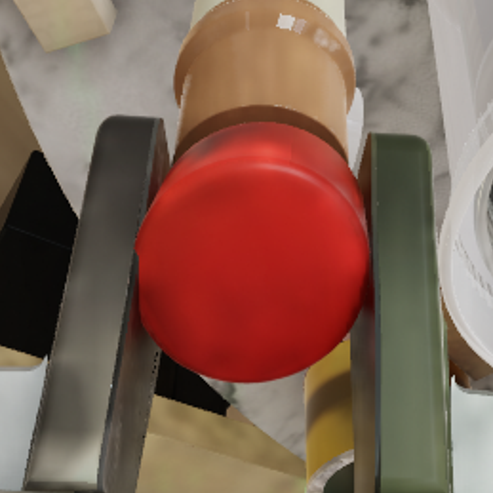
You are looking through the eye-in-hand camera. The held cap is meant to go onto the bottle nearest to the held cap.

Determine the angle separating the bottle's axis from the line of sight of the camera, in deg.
42

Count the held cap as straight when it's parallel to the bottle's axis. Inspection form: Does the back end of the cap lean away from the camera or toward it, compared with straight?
The back end leans 20° toward the camera.

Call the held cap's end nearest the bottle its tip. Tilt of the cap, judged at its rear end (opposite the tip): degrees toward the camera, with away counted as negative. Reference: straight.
20°

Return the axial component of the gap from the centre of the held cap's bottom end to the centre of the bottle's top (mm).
10

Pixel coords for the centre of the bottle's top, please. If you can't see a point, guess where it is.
[260, 176]

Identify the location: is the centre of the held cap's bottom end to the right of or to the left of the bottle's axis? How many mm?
0 mm

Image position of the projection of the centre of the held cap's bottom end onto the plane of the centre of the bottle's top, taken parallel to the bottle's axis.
[260, 166]

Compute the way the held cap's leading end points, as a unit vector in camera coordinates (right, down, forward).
[-0.03, -0.26, 0.97]

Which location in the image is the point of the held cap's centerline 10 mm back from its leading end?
[257, 269]

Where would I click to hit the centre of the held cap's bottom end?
[259, 226]

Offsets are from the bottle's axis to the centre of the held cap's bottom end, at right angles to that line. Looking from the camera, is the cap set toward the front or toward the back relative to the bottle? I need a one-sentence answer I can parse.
It is set toward the front.
